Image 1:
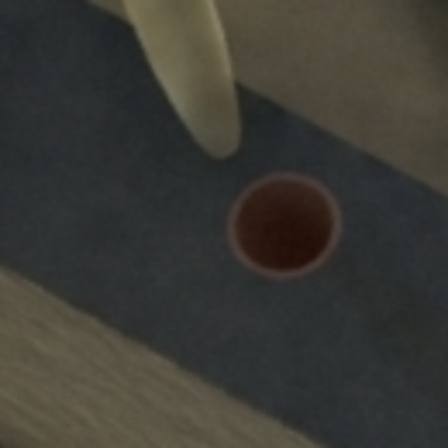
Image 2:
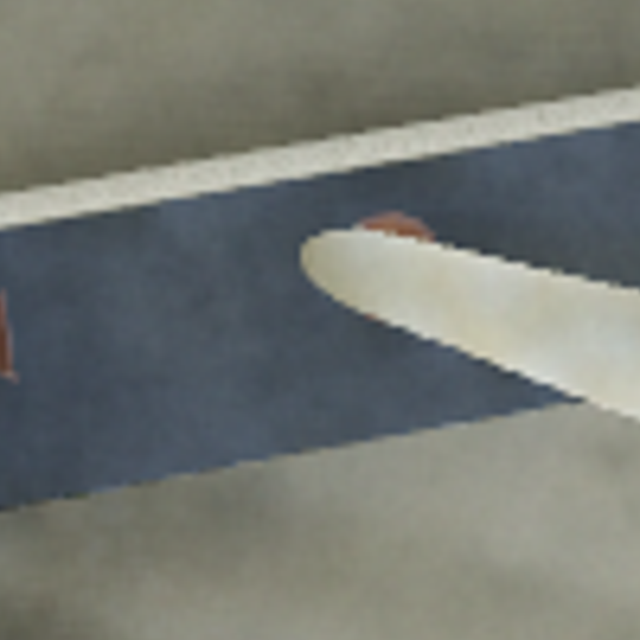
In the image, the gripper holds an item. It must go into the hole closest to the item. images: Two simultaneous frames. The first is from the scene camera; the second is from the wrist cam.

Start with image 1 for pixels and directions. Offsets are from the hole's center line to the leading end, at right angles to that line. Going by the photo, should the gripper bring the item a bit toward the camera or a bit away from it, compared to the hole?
A bit toward the camera, 5.8 mm.
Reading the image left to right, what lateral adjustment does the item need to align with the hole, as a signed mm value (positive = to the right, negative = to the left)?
+2.5 mm
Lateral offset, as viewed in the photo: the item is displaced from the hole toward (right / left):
Left
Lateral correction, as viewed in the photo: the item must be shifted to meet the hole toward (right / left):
Right
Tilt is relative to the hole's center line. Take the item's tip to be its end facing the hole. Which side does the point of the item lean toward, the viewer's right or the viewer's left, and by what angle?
The viewer's right, 1.5°
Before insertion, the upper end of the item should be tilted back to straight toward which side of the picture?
Right
